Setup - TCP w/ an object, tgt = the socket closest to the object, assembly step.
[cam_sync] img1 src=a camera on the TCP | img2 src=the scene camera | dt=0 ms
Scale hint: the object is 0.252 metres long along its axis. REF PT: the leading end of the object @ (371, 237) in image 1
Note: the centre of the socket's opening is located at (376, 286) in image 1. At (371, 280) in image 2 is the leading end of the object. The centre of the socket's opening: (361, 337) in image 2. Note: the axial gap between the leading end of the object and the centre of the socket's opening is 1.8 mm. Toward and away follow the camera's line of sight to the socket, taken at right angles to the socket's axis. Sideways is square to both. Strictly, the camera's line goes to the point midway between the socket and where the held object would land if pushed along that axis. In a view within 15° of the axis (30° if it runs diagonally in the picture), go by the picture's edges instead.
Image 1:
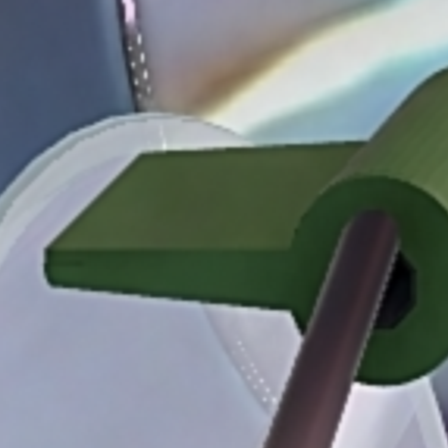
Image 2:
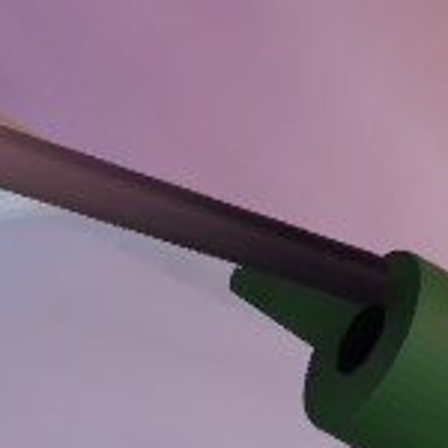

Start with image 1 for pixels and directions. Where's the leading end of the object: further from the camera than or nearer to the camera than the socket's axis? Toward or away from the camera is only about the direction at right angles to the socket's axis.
Nearer
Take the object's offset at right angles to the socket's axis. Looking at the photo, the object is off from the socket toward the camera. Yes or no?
Yes
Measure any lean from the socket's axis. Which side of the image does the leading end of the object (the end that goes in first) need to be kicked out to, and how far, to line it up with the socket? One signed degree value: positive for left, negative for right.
-15°
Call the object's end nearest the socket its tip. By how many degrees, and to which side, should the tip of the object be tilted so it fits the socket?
15° to the right
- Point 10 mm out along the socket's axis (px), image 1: (324, 349)
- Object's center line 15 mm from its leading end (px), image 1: (326, 363)
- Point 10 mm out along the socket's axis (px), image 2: (266, 286)
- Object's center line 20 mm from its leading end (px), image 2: (182, 217)
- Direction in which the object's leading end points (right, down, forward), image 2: [0.76, 0.28, 0.58]
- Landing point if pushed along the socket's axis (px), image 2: (389, 289)
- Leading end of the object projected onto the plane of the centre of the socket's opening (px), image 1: (381, 225)
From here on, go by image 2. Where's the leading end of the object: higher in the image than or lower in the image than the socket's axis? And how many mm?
5 mm higher
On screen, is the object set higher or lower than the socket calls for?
higher
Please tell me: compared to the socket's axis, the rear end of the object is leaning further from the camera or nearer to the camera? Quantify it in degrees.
12° nearer
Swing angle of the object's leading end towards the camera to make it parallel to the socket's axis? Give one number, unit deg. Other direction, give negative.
12
